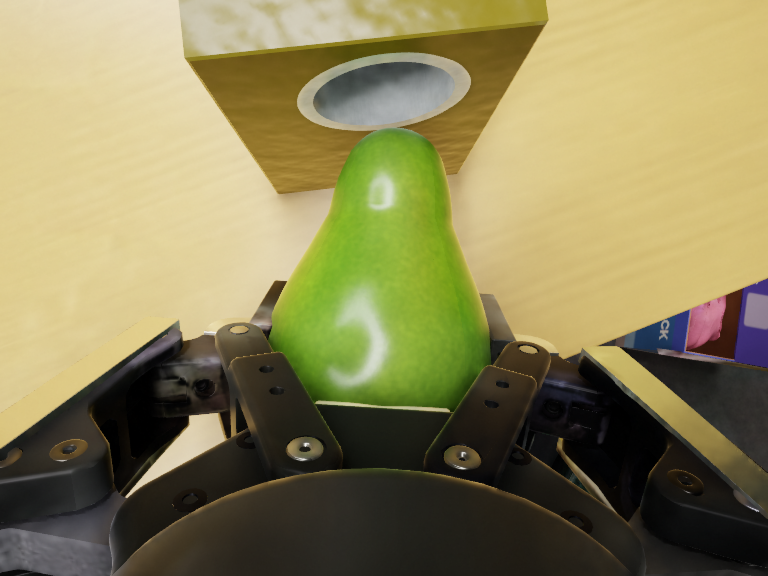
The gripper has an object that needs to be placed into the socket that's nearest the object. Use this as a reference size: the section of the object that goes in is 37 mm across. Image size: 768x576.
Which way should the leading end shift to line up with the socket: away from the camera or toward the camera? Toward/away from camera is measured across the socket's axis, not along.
toward
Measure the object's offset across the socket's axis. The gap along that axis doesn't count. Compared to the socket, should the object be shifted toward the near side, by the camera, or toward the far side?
Toward the near side, 16 mm.
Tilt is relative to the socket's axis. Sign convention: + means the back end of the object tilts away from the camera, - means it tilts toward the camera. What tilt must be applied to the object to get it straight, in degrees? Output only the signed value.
-2
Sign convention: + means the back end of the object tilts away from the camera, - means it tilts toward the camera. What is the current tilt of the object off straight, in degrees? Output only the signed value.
+2
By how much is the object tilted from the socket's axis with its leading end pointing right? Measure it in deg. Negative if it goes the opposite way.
12
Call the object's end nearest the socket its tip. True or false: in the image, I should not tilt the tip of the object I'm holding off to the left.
False
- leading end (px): (398, 131)
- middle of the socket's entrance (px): (383, 97)
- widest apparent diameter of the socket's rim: 143 px
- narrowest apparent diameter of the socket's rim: 60 px
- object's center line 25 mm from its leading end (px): (390, 213)
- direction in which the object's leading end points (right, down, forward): [0.09, -1.00, 0.01]
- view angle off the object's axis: 73°
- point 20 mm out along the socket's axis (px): (393, 169)
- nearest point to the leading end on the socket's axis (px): (385, 112)
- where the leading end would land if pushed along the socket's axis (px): (396, 118)
